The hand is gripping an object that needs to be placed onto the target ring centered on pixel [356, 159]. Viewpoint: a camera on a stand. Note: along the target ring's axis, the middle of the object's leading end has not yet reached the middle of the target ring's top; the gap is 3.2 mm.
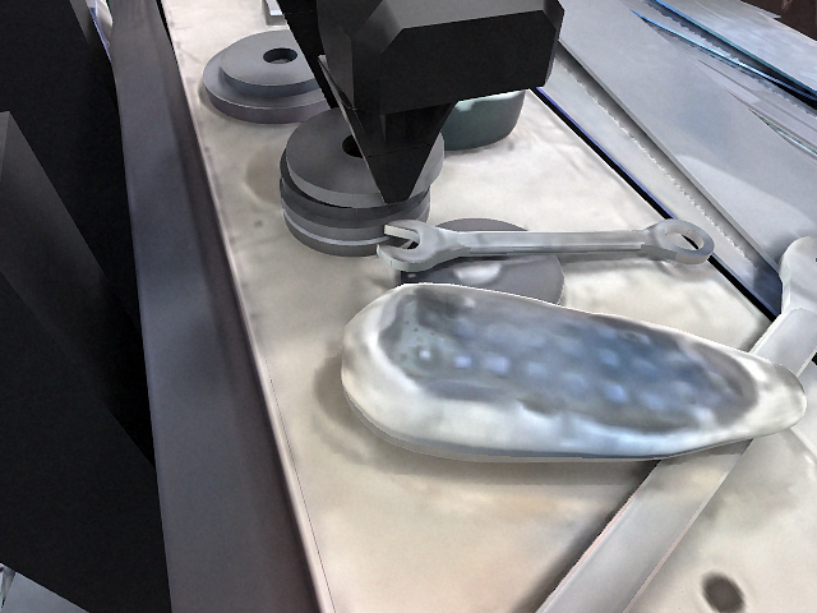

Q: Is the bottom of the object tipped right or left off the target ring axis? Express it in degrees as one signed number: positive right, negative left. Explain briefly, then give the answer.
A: Bottom at [366, 158]
10 mm back along its center line: [364, 139]
If it were straight, that would be at [365, 139]
The difference has a component of 0.3 px left
At about 2.15 px/mm, that's 0.3 / 2.15 = 0.1 mm
Its top leans asin(0.1 / 10) = 1° that way, so its bottom points right
Final answer: 1

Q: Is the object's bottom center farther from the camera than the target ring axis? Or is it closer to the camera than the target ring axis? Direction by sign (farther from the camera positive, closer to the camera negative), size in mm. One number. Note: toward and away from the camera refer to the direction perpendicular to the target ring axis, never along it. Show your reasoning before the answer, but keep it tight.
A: Bottom at [366, 158], target ring at [356, 159]
Gap along the axis ≈ 3.2 mm
Pushed straight on, it lands at [366, 163]
Its miss has a component of 5.1 px closer to the camera
Scale that way ≈ 1.22 px/mm
Offset = 5.1 / 1.22 = 4.2 mm
Final answer: -4.2

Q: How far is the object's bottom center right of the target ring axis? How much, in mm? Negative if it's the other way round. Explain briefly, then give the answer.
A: Bottom at [366, 158], target ring at [356, 159]
Gap along the axis ≈ 3.2 mm
Pushed straight on, it lands at [366, 163]
Its miss has a component of 9.6 px right
Scale that way ≈ 2.06 px/mm
Offset = 9.6 / 2.06 = 4.7 mm
Final answer: 4.7
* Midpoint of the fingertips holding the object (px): [363, 151]
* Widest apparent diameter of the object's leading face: 155 px
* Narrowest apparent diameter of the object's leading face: 90 px
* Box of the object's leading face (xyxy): [288, 116, 443, 207]
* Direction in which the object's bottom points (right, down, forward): [0.01, 0.65, 0.76]
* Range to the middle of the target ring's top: 28.6 cm
